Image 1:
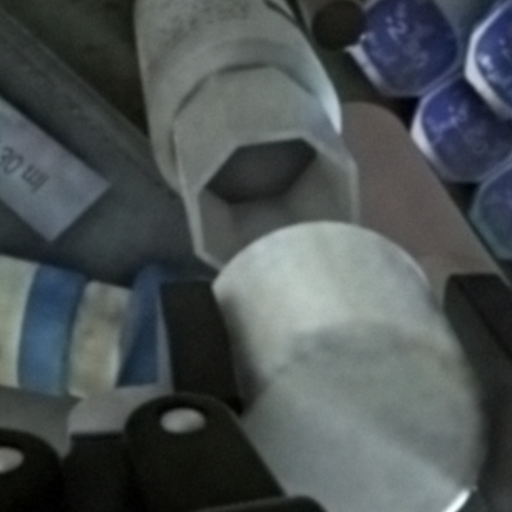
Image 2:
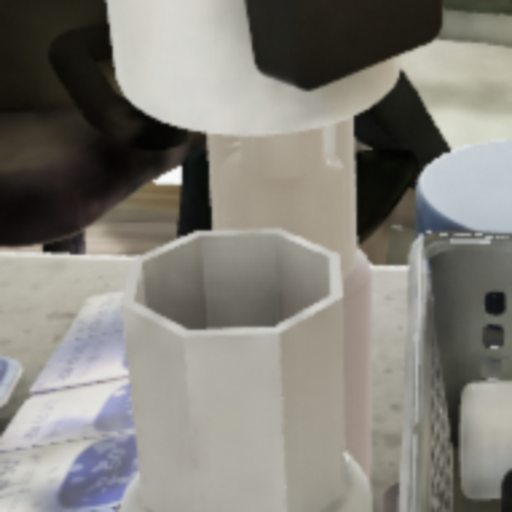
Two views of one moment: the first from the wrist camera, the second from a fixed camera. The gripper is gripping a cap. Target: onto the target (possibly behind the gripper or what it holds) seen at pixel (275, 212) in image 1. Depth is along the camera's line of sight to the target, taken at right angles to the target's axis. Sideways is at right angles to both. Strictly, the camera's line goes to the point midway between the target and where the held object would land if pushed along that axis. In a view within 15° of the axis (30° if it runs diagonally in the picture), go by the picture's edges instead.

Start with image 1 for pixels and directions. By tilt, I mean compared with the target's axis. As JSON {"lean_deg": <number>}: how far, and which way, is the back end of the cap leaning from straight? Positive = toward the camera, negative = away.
{"lean_deg": 4}

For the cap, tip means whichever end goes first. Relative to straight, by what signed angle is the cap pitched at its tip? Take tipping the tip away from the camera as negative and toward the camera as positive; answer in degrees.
-4°

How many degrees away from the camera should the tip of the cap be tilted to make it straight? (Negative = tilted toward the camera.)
-4°

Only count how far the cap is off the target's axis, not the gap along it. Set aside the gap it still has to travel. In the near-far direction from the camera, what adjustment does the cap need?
Move it nearer the camera.

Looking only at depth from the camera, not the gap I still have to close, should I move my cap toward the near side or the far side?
Toward the near side.

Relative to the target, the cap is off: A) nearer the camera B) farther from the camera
B
